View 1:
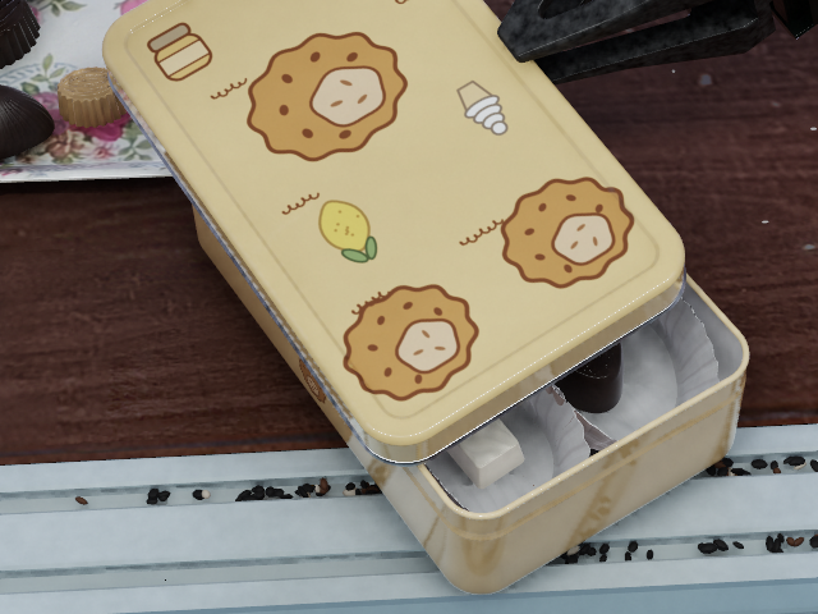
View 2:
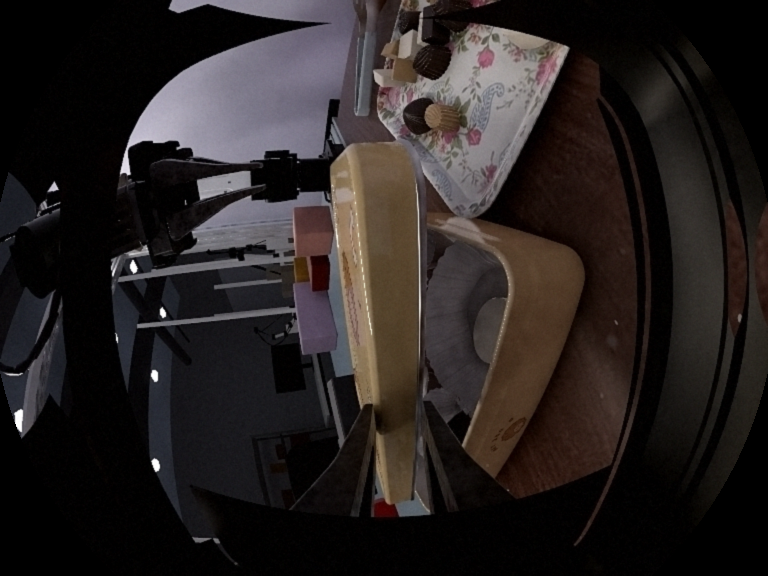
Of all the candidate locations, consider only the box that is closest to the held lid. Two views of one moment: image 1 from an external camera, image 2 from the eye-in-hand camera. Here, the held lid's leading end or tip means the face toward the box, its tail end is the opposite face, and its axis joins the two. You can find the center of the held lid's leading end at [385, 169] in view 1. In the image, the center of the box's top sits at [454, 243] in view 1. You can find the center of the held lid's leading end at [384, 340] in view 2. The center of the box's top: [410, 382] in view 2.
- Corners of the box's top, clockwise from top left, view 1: [167, 137], [443, 2], [768, 360], [468, 535]
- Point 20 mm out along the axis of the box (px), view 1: [454, 206]
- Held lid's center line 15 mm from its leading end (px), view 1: [381, 145]
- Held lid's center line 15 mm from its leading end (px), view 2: [357, 345]
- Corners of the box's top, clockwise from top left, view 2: [383, 209], [520, 257], [430, 518], [376, 416]
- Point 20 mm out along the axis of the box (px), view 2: [379, 390]
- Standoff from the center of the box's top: 15 mm
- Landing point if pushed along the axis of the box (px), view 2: [409, 336]
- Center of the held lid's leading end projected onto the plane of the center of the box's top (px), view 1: [387, 197]
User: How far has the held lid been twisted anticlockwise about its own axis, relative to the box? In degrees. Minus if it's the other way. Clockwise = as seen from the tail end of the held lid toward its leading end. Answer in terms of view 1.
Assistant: 0
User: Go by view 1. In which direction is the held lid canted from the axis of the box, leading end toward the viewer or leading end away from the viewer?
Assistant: Away
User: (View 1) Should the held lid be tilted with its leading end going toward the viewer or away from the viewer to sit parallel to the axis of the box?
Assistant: Toward
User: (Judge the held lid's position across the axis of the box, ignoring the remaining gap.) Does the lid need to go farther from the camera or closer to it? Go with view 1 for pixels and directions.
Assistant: Closer to the camera, by 21 mm.
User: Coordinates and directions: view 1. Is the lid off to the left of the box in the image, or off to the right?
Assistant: It's off to the left.
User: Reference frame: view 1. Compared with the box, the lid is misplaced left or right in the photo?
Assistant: Left
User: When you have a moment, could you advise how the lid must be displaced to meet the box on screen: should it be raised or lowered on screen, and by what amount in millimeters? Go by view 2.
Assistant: Lowered, 27 mm
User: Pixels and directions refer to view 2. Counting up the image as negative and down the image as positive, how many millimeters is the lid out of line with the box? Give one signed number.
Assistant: -27 mm
